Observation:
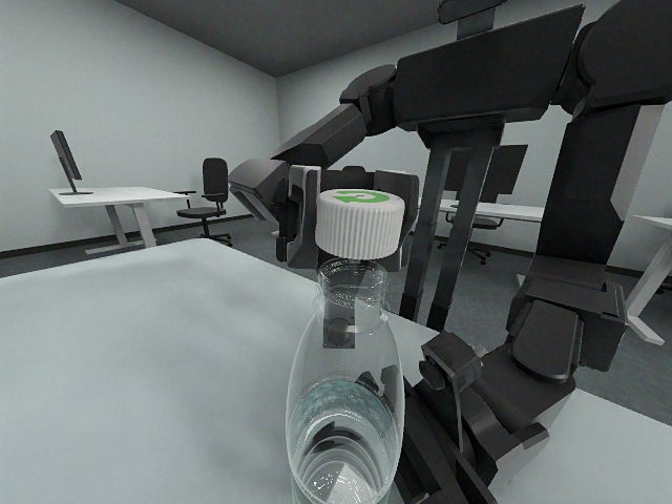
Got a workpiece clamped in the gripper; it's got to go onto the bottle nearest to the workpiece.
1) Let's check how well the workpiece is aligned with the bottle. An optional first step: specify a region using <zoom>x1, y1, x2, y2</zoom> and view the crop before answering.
<zoom>310, 160, 450, 300</zoom>
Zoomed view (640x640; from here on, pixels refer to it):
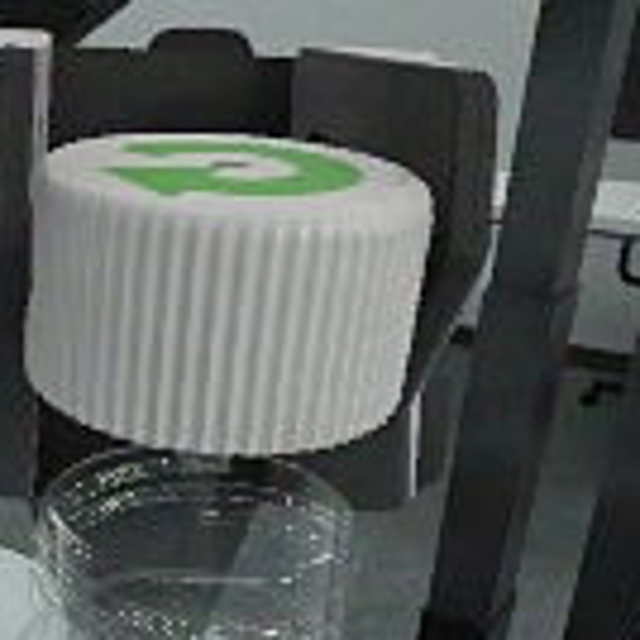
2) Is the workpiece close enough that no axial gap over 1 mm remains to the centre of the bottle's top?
No
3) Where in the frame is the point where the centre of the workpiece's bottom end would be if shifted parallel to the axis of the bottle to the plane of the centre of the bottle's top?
(202, 486)
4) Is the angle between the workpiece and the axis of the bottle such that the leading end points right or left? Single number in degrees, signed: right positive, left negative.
-1
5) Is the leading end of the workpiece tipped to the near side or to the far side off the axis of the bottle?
Far side
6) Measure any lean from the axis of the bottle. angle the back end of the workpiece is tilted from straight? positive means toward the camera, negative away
+5°
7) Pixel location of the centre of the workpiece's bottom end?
(210, 366)
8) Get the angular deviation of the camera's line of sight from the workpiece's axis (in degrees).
67 degrees
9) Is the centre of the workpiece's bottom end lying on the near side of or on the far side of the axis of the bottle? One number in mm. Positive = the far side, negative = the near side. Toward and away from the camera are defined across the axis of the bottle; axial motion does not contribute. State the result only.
3
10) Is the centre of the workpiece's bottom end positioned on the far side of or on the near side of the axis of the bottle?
Far side
